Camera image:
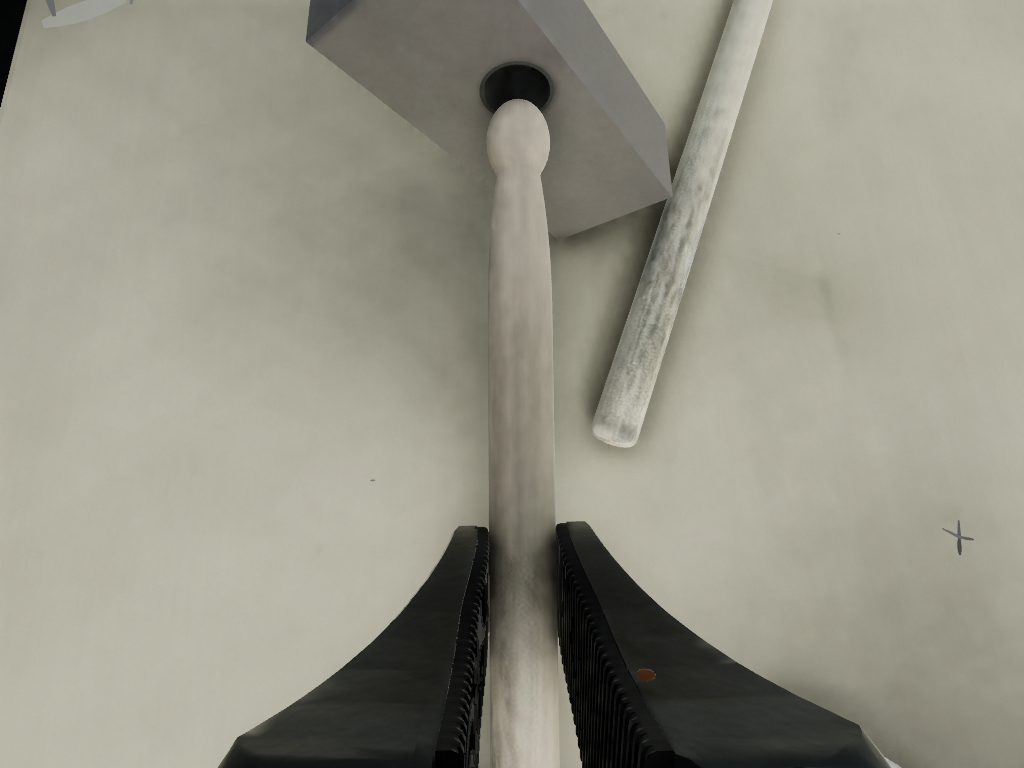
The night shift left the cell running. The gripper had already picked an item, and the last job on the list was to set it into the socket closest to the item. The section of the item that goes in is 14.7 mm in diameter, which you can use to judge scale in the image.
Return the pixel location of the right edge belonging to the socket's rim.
(550, 91)
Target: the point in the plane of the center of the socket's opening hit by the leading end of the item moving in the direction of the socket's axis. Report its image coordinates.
(517, 93)
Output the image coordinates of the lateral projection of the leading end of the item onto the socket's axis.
(516, 101)
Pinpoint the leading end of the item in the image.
(517, 103)
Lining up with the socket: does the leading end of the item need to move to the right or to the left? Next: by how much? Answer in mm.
0.2 mm left
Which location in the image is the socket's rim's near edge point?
(516, 64)
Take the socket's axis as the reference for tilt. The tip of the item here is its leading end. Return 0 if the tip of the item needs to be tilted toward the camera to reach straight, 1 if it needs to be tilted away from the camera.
1
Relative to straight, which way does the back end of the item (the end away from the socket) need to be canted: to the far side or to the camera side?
Camera side
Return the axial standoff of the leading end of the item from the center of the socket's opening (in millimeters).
2.7
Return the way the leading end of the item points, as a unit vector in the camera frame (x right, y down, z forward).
[-0.01, -1.00, 0.09]
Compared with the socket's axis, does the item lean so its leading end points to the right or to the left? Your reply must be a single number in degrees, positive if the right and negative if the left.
1
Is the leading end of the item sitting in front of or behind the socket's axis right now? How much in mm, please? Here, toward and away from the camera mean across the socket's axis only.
0.4 mm behind
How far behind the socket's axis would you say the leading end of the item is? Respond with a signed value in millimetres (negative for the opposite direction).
0.4
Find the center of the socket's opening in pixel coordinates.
(516, 92)
